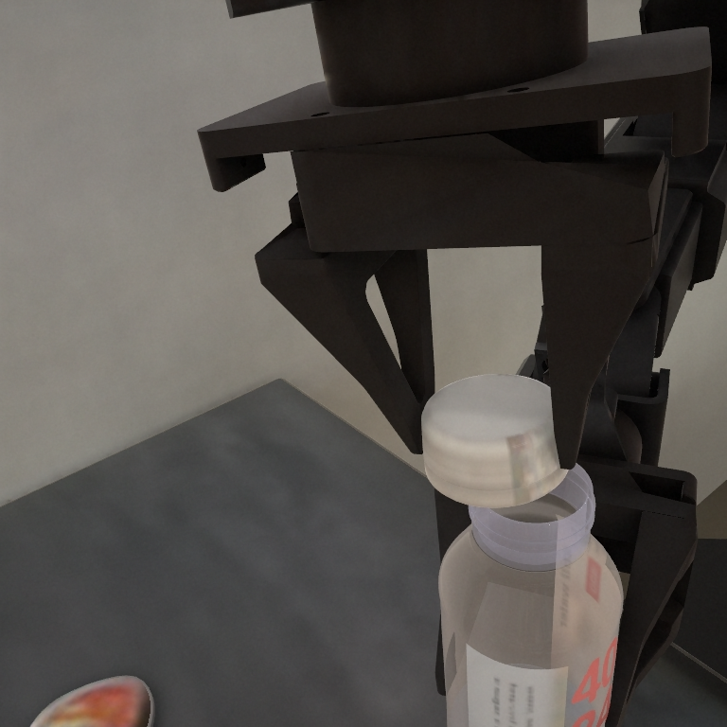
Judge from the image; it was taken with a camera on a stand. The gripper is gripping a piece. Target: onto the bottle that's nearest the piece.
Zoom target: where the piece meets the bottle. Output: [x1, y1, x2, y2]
[290, 340, 600, 650]
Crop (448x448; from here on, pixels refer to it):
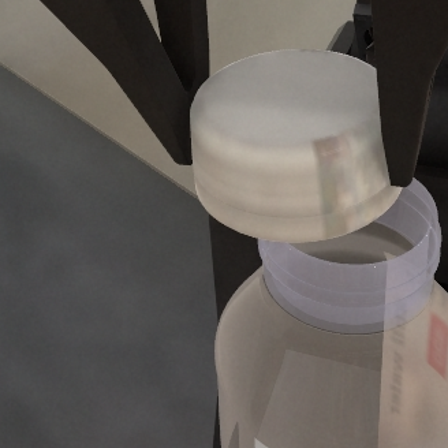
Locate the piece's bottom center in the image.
[298, 178]
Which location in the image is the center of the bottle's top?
[348, 206]
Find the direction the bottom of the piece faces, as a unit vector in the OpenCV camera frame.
[0.17, 0.87, 0.46]
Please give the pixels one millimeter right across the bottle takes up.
5.1
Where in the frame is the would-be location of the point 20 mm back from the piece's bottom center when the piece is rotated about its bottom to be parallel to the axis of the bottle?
[297, 97]
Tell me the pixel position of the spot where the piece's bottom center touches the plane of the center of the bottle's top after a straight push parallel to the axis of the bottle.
[298, 197]
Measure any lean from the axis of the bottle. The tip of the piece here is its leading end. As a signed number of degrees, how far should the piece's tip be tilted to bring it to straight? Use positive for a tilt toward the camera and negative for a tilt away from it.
-2°
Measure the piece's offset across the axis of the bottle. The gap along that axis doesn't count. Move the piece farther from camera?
No
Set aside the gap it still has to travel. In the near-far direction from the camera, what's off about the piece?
It's too far from the camera.
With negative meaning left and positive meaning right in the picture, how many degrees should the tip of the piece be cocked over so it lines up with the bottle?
-4°
